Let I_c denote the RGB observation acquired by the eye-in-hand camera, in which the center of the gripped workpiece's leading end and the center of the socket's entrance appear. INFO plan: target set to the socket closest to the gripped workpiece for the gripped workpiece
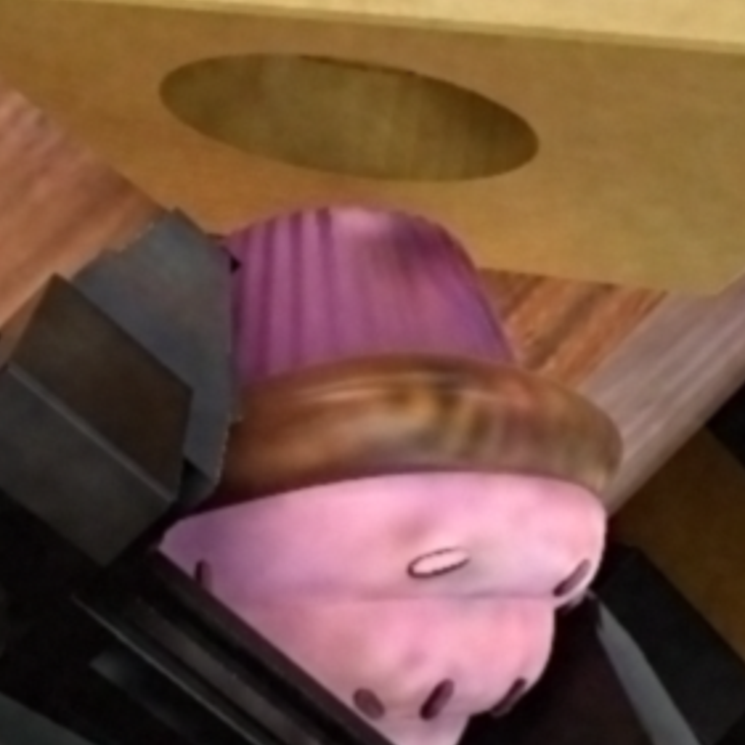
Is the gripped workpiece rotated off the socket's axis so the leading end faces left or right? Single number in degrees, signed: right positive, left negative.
-13

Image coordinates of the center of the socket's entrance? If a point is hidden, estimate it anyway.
(346, 127)

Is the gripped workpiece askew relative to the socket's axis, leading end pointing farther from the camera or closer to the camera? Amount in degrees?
17 degrees farther

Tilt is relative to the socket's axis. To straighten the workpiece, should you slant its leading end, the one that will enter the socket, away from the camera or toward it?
toward

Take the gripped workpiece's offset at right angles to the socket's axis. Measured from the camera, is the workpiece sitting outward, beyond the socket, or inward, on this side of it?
Outward

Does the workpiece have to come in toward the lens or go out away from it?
in

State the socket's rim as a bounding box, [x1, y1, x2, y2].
[159, 53, 537, 181]

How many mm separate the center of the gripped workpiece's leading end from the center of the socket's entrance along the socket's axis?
14 mm

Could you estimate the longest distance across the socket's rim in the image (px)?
384

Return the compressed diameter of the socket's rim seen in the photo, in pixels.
115

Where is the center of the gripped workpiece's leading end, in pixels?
(326, 267)

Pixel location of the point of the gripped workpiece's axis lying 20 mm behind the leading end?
(343, 442)

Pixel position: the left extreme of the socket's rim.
(159, 98)

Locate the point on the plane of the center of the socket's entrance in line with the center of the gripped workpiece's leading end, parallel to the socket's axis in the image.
(346, 145)

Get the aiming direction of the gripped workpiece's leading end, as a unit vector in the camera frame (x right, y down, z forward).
[-0.08, -0.93, 0.37]

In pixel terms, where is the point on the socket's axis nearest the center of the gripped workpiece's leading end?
(326, 257)
